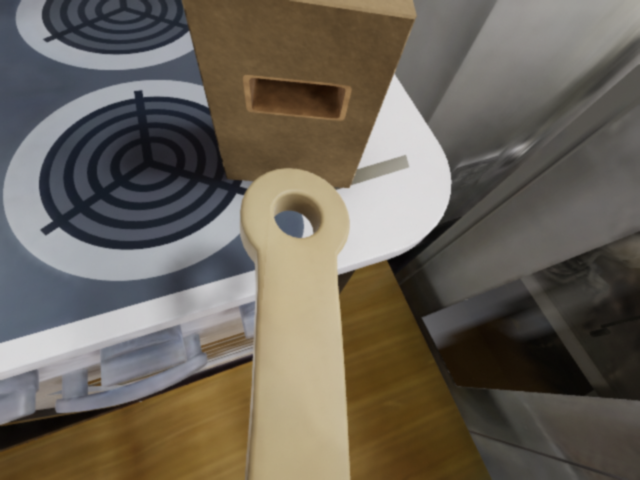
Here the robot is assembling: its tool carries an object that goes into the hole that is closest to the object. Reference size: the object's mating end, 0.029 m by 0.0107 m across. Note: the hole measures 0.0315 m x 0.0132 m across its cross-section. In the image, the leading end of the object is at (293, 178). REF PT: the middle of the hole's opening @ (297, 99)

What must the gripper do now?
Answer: Turn the object 8° anticlockwise, as seen from its rear end. Then slide it straight in.
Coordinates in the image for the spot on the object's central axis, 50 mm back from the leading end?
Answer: (293, 362)
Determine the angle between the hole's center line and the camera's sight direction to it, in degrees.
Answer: 39°
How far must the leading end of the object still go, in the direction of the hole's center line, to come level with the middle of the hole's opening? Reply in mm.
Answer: 32.9 mm
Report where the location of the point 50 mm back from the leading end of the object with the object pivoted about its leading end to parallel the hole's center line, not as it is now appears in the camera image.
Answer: (287, 362)
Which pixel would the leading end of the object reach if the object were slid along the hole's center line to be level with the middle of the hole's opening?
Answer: (296, 99)
